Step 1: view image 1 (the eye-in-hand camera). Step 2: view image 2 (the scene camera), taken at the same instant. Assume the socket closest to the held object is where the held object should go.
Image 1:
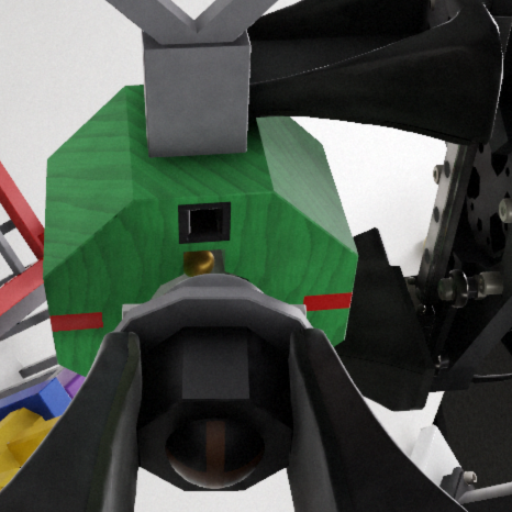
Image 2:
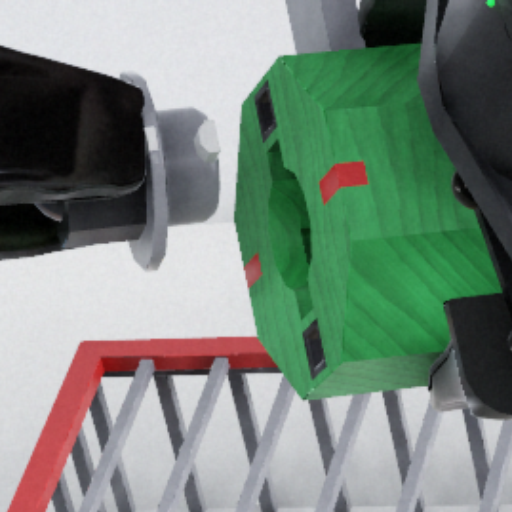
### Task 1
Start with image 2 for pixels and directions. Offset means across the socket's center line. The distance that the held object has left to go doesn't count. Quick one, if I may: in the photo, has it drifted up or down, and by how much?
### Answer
Up, 15.1 mm

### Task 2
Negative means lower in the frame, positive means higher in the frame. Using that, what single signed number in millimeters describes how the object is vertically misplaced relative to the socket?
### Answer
+15.1 mm

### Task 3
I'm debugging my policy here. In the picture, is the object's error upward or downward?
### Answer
Upward

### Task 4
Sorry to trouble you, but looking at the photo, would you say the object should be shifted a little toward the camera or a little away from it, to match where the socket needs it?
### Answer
toward

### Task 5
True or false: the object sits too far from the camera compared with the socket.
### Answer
True

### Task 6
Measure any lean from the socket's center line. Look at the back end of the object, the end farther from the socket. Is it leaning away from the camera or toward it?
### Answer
Away

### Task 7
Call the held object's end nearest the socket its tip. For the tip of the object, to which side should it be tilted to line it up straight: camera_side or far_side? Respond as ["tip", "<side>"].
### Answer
["tip", "far_side"]

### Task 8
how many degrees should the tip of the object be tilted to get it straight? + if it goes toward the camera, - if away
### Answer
-6°
